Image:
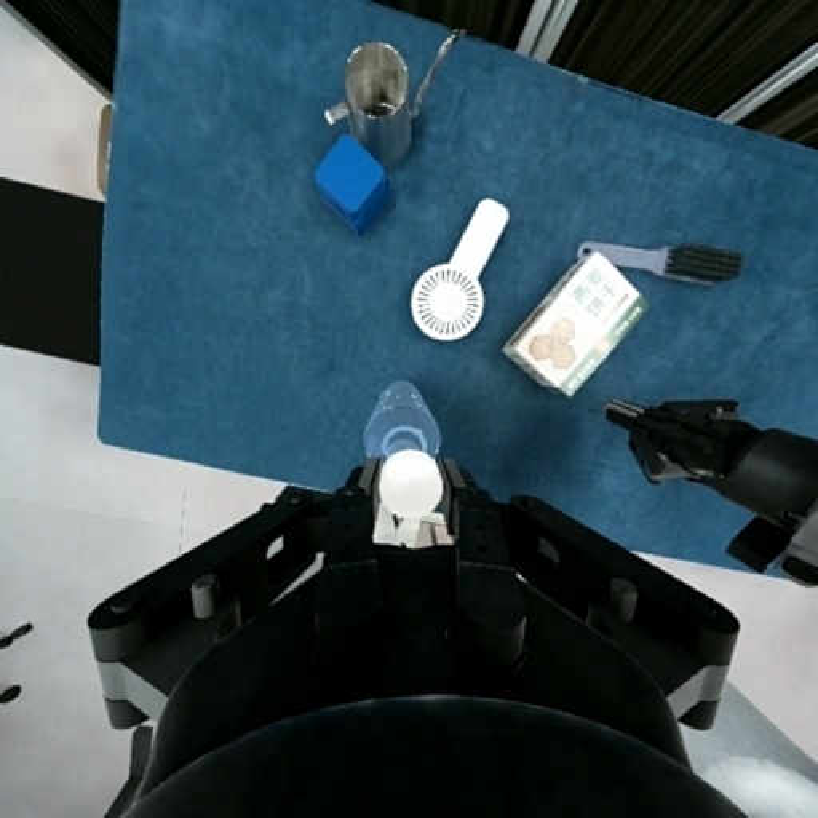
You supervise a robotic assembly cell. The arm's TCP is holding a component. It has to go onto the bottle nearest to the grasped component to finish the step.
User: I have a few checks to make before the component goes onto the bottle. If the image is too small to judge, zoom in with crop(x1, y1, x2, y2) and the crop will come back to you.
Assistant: crop(340, 380, 500, 540)
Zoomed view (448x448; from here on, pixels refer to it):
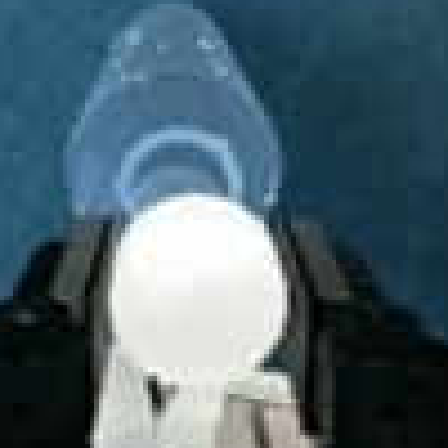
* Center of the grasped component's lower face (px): [196, 276]
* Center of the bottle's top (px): [180, 190]
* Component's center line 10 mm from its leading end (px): [197, 295]
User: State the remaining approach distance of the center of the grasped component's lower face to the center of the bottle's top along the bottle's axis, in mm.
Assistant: Can't tell exactly from this far: about 36 to 58 mm. A closer look would help.
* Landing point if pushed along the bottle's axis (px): [188, 190]
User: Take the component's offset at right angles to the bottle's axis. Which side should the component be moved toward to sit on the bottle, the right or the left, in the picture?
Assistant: left
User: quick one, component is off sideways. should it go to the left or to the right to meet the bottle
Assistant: to the left
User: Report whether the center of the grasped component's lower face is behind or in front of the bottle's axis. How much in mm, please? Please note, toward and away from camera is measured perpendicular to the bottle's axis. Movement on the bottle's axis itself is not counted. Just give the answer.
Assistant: 0.2 mm behind
